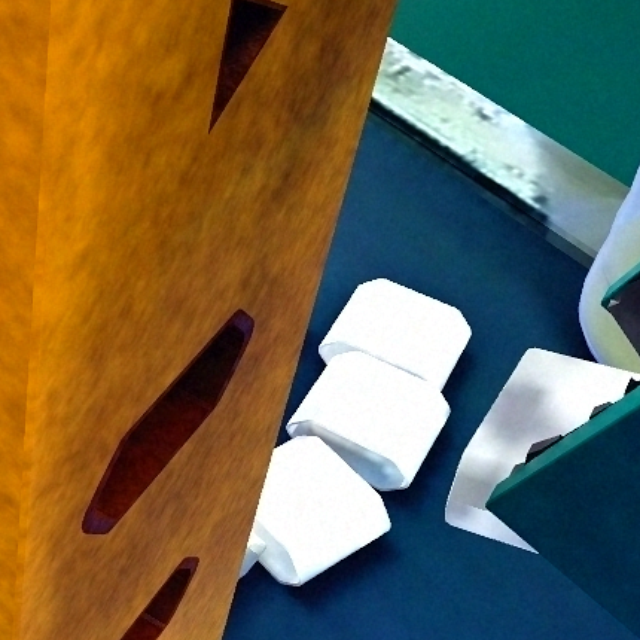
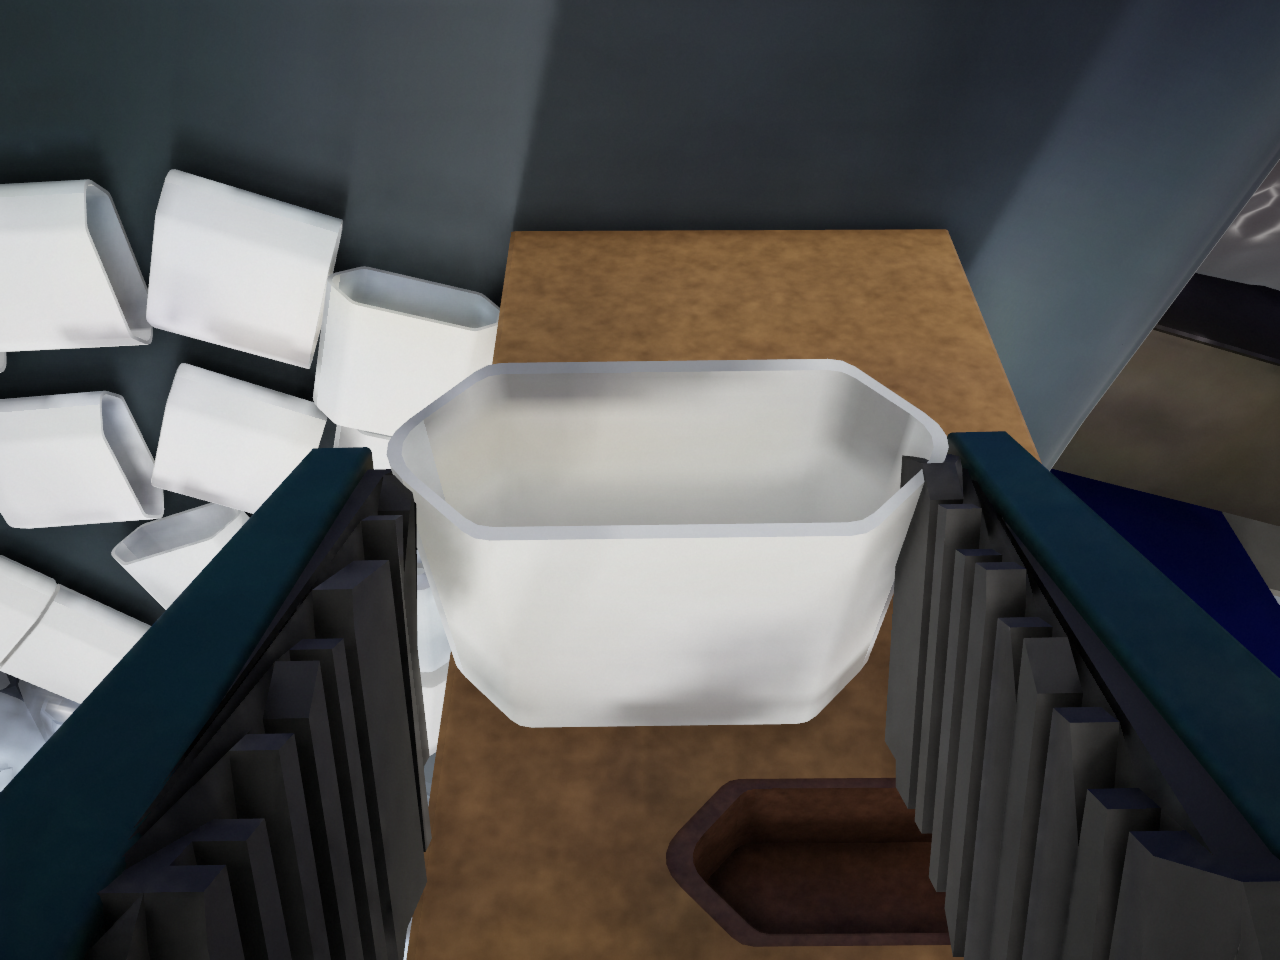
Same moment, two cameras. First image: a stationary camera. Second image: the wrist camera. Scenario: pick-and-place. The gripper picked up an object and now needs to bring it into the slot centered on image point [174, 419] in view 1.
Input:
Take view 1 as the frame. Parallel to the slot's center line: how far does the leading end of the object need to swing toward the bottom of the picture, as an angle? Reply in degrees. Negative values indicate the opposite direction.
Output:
-10

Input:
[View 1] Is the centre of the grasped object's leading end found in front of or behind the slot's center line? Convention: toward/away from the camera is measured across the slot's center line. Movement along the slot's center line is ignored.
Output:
Behind

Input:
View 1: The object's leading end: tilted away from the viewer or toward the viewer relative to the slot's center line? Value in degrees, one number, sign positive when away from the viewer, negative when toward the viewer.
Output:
+10

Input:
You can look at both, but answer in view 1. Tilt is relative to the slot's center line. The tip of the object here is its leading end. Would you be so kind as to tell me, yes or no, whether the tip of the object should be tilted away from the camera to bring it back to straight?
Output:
No
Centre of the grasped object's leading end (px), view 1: [492, 433]
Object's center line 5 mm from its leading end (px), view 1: [528, 443]
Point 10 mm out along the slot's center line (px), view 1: [237, 454]
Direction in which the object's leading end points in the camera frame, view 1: [-0.83, -0.27, 0.48]
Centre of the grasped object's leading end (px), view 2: [661, 653]
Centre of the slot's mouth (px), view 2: [872, 856]
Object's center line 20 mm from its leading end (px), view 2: [665, 535]
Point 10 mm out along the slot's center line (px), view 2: [885, 806]
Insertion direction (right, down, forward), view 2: [0.00, 0.74, 0.67]
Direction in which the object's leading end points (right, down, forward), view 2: [0.00, 0.55, 0.84]
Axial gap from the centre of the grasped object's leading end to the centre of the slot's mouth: 37.0 mm
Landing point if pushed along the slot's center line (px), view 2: [657, 873]
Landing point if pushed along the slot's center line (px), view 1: [258, 316]

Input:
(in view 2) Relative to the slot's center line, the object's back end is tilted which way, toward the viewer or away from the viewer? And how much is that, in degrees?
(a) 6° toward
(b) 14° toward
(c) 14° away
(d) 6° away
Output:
b

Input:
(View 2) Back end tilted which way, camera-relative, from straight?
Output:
Toward the camera.

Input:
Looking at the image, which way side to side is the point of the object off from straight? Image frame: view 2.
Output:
Left

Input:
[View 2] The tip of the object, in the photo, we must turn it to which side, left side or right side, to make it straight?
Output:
right
